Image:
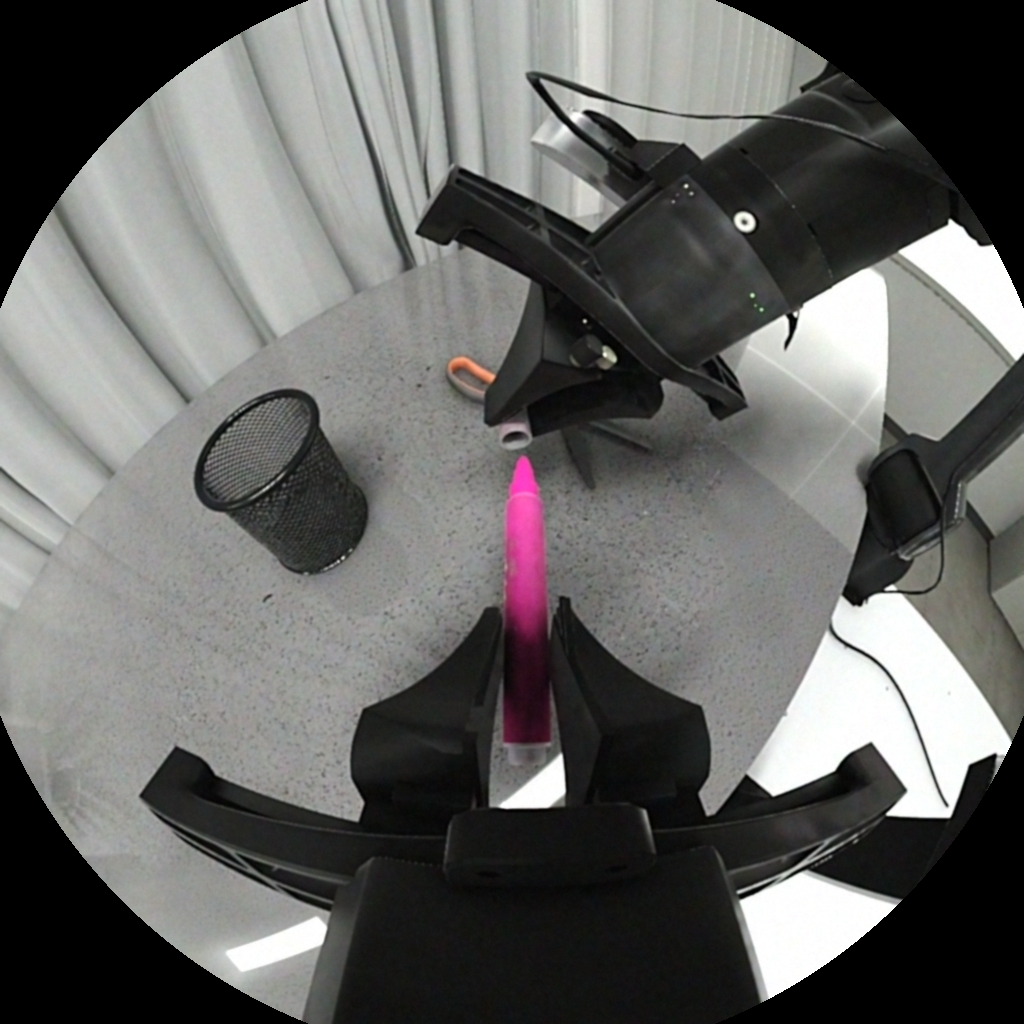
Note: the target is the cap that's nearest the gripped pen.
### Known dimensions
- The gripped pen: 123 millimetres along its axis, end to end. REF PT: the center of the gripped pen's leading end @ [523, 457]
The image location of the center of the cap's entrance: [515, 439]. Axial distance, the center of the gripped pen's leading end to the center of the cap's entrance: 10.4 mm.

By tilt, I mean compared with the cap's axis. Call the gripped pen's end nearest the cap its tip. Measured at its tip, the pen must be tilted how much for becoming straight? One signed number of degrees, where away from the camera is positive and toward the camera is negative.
-6°
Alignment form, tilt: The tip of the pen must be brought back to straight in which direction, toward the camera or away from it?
The tip must be brought back 6° toward the camera.
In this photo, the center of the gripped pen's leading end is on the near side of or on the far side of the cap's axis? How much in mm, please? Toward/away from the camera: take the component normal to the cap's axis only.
Far side, 0.3 mm
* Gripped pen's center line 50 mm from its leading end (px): [525, 558]
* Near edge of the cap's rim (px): [513, 431]
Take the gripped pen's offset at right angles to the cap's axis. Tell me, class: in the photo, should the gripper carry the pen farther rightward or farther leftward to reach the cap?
It should carry it farther leftward.
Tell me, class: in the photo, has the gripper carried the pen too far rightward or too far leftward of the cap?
It has carried it too far rightward.
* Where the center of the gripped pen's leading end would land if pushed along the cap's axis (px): [520, 439]
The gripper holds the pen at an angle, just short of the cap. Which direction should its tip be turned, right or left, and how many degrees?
Left, 6 degrees
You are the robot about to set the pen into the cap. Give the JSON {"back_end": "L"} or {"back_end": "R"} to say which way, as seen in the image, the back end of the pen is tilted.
{"back_end": "L"}
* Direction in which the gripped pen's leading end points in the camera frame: [0.00, -0.83, 0.56]
